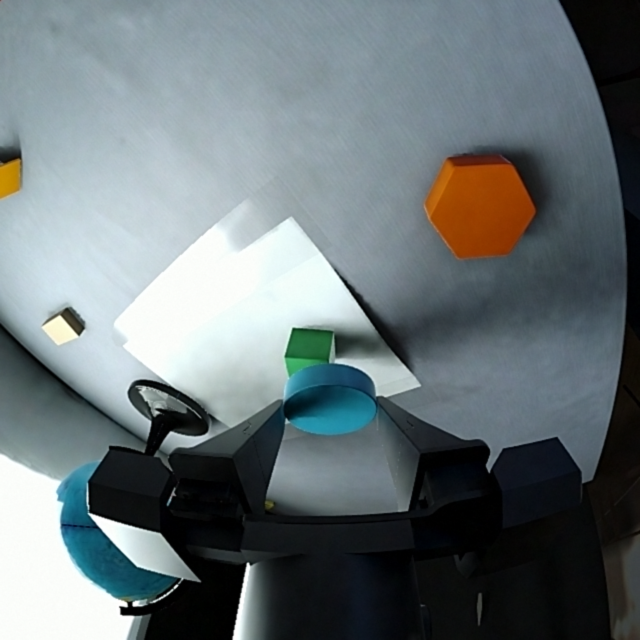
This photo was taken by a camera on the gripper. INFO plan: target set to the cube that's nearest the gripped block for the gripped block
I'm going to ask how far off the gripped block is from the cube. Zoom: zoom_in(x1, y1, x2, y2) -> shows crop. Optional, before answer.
zoom_in(260, 320, 420, 480)
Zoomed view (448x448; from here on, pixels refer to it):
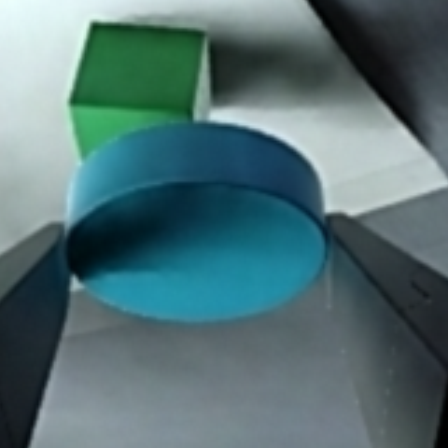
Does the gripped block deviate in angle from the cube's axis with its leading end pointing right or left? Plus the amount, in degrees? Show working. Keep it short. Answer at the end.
Leading end at [196, 200]
10 mm back along its center line: [196, 241]
If it were straight, that would be at [190, 242]
The difference has a component of 6.0 px right
At about 5.09 px/mm, that's 6.0 / 5.09 = 1.2 mm
Its rear end leans asin(1.2 / 10) = 7° that way, so its leading end points left
Answer: left, 7 degrees
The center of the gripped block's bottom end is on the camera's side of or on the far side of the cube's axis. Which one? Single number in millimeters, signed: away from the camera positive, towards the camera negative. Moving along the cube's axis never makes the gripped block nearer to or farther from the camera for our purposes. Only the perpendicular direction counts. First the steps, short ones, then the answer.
Leading end at [196, 200], cube at [134, 149]
Gap along the axis ≈ 13.4 mm
Pushed straight on, it lands at [203, 149]
Its miss has a component of 11.8 px towards the camera
Scale that way ≈ 2.81 px/mm
Offset = 11.8 / 2.81 = 4.2 mm
Answer: -4.2
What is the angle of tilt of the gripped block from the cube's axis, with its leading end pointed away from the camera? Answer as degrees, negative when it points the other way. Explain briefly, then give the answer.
Leading end at [196, 200]
10 mm back along its center line: [196, 241]
If it were straight, that would be at [190, 242]
The difference has a component of 0.9 px towards the camera
At about 2.65 px/mm, that's 0.9 / 2.65 = 0.3 mm
Its rear end leans asin(0.3 / 10) = 2° that way, so its leading end points away from the camera
Answer: 2
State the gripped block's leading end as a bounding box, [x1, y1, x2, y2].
[69, 118, 321, 266]
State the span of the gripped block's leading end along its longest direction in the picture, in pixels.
253 px
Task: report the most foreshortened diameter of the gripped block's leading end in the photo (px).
147 px
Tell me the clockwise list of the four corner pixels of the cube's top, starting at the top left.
[64, 104], [194, 112], [200, 190], [82, 181]
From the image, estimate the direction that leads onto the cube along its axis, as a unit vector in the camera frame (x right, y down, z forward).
[0.14, -0.67, 0.73]
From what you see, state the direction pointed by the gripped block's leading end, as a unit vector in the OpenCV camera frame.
[0.02, -0.66, 0.75]
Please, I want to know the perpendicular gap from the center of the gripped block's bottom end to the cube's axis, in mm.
15.1 mm
